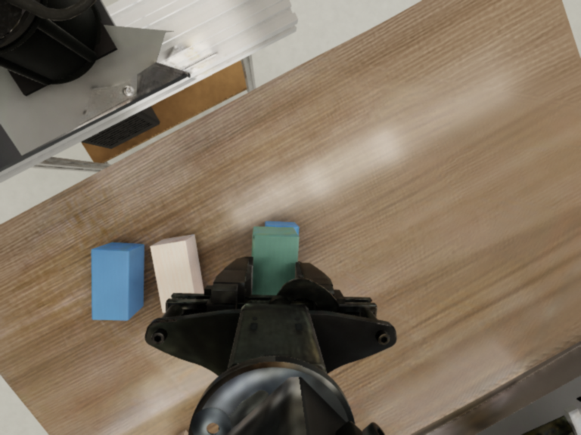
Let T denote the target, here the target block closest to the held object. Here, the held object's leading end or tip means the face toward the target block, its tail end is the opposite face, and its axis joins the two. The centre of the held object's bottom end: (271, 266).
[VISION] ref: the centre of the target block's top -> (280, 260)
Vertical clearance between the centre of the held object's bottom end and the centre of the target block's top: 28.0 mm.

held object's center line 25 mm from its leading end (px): (272, 278)
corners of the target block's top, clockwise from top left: (265, 224), (299, 226), (294, 293), (262, 293)
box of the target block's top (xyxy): [262, 224, 299, 293]
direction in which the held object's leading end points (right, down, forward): [-0.09, -0.16, 0.98]
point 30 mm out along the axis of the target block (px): (282, 271)
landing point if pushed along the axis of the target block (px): (271, 256)
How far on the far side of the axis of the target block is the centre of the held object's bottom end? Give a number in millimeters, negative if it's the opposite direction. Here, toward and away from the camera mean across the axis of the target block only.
-4.4
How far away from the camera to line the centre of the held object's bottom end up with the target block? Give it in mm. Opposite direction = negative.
4.4
